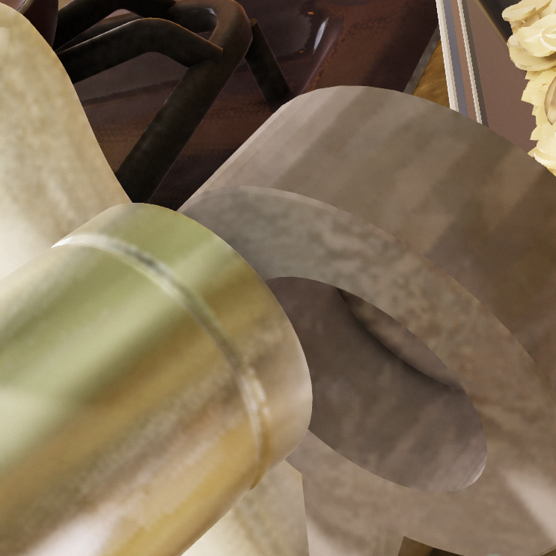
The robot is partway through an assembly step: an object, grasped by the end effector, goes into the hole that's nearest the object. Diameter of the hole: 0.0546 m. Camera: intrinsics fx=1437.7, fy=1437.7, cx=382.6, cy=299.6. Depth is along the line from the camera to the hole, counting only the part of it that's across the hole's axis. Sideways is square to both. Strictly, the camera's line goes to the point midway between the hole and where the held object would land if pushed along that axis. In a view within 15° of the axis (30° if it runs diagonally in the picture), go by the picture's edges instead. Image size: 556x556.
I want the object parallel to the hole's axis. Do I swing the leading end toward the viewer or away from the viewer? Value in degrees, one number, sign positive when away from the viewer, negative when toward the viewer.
-8.2

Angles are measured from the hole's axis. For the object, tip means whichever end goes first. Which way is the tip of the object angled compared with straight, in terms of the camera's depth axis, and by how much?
Away from the camera, 8.2°

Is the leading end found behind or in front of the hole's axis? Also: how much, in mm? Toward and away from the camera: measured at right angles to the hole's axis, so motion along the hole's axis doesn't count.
in front, 3.7 mm

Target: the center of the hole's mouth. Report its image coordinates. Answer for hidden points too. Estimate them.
[360, 389]

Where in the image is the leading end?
[194, 335]

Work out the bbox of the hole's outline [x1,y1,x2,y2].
[241, 277, 486, 492]

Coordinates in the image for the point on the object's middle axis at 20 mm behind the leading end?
[115, 398]

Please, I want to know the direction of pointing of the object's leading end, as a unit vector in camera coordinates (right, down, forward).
[0.58, -0.51, 0.64]

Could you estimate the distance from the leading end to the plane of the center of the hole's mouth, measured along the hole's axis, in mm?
15.6 mm

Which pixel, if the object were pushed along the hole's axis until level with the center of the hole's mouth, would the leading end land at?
[246, 278]

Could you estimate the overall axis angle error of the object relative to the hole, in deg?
10.8°
